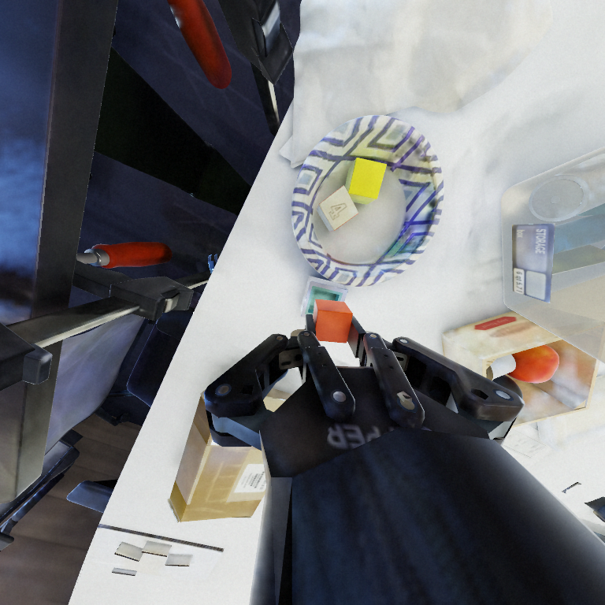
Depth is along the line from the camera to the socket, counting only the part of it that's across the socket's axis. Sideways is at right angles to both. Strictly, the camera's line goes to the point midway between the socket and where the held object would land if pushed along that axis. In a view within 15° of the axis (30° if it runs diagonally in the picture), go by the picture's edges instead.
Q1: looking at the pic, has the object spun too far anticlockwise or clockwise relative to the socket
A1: anticlockwise
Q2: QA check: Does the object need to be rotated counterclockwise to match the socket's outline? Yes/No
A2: No
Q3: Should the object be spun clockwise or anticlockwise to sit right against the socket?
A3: clockwise
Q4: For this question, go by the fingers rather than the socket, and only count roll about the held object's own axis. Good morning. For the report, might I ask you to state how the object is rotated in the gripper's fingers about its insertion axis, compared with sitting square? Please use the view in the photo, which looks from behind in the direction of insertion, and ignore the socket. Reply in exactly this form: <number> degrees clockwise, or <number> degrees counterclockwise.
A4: 4 degrees clockwise
